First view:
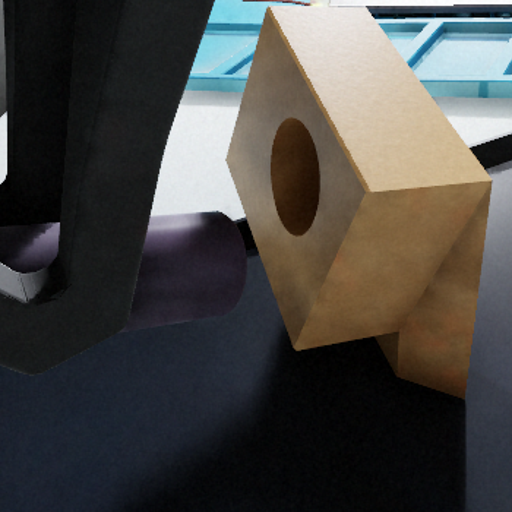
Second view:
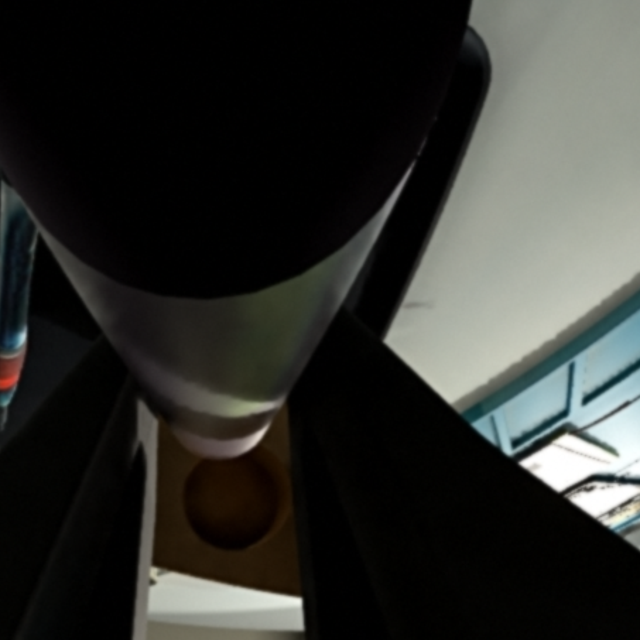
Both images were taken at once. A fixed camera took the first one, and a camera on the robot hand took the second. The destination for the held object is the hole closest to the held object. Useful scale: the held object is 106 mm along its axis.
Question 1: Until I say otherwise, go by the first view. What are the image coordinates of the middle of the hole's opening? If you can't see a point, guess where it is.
(293, 178)

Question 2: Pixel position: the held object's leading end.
(223, 263)

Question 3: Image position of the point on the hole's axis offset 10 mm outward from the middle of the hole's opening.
(239, 182)

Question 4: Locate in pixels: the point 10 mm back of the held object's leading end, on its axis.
(168, 270)

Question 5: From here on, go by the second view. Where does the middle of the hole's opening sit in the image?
(236, 493)

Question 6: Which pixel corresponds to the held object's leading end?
(218, 407)

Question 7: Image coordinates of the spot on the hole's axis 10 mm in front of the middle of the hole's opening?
(245, 485)

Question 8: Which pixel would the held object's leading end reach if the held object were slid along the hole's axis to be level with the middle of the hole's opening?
(210, 427)

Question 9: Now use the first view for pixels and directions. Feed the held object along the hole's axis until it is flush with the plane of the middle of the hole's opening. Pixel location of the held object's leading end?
(292, 254)

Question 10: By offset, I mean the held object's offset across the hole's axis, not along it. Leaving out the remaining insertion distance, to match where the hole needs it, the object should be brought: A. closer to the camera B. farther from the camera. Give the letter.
A

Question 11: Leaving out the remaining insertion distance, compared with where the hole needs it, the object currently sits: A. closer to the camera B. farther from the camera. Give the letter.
B

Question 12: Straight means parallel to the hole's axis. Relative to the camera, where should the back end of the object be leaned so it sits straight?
Away from the camera

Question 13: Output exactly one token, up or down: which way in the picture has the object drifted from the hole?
down

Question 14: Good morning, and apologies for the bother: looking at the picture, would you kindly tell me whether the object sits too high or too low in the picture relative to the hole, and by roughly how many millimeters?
Too low, by 13.0 mm
